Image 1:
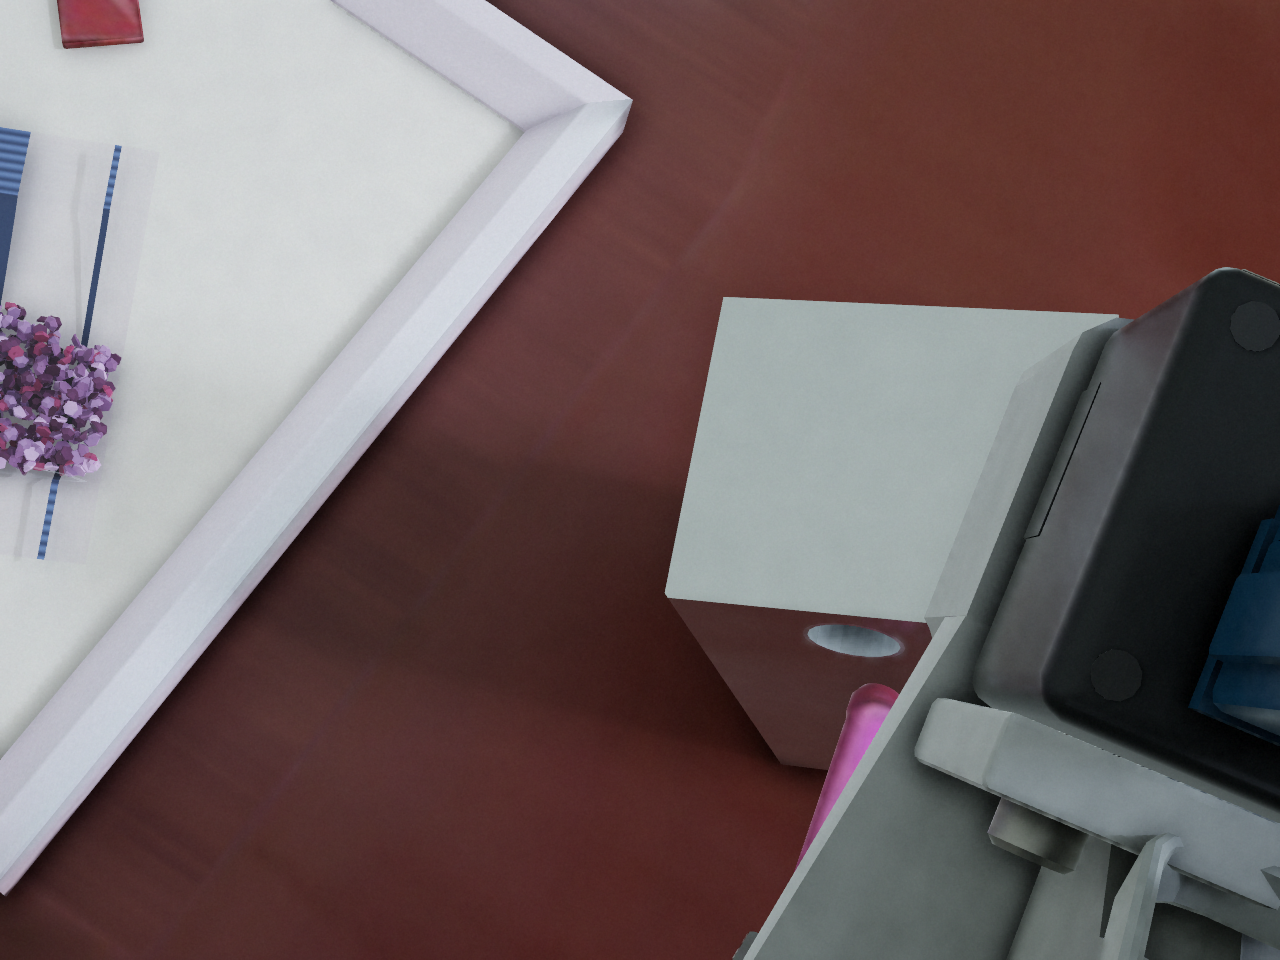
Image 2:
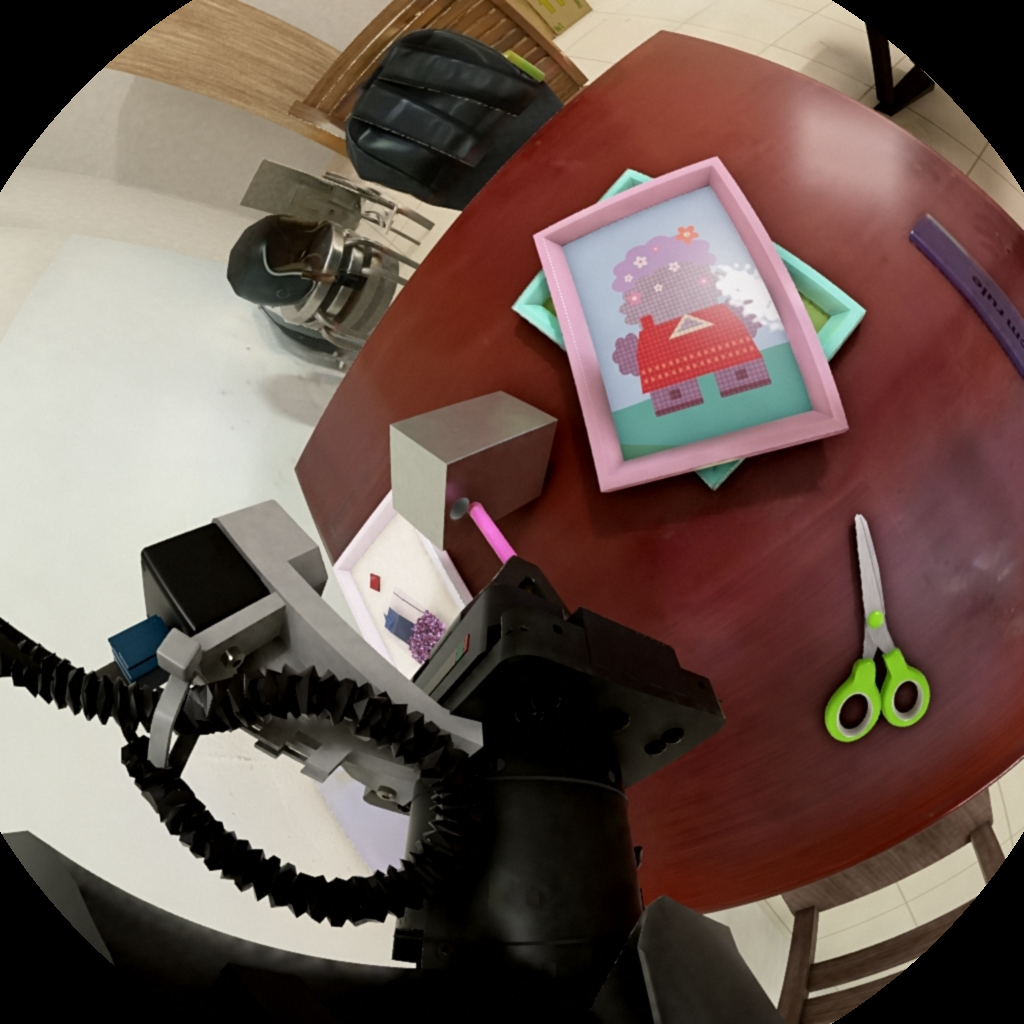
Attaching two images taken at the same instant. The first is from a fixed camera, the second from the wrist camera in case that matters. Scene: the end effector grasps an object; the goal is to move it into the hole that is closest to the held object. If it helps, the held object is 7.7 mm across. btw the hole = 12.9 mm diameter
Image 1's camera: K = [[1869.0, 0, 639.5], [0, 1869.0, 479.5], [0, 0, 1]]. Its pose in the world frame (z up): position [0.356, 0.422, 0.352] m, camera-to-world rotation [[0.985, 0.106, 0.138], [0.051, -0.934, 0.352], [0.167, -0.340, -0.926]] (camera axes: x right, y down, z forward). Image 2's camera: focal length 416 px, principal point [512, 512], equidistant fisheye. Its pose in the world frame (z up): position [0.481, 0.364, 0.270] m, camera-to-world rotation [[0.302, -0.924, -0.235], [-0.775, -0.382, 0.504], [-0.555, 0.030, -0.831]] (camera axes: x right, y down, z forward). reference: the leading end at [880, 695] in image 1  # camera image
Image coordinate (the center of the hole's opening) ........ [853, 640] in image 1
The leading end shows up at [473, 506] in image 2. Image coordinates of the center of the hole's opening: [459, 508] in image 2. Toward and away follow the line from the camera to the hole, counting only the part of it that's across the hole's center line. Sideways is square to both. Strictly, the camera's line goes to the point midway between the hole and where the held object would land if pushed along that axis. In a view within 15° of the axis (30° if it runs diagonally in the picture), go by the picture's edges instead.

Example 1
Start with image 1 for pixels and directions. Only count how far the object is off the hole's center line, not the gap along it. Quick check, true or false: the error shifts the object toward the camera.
False

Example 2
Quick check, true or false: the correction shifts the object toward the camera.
True
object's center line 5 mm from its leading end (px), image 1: [871, 725]
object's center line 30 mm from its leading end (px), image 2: [502, 548]
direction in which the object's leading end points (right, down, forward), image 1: [0.34, -0.76, 0.55]

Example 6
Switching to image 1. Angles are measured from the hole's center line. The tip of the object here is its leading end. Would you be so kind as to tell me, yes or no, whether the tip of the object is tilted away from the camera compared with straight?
Yes

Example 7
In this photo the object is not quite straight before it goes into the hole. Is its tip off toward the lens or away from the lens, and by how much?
Away from the lens, 13°
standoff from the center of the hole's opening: 6.6 mm

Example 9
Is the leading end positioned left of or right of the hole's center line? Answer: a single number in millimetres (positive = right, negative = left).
+4.9
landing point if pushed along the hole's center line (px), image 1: [887, 650]
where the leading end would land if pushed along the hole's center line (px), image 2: [464, 500]
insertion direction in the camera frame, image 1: [0.19, -0.91, 0.37]
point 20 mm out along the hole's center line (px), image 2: [486, 529]
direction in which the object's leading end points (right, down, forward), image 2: [-0.51, -0.66, 0.55]

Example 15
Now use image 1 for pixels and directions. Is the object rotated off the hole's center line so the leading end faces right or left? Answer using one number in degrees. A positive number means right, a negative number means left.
+8
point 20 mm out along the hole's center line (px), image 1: [831, 779]
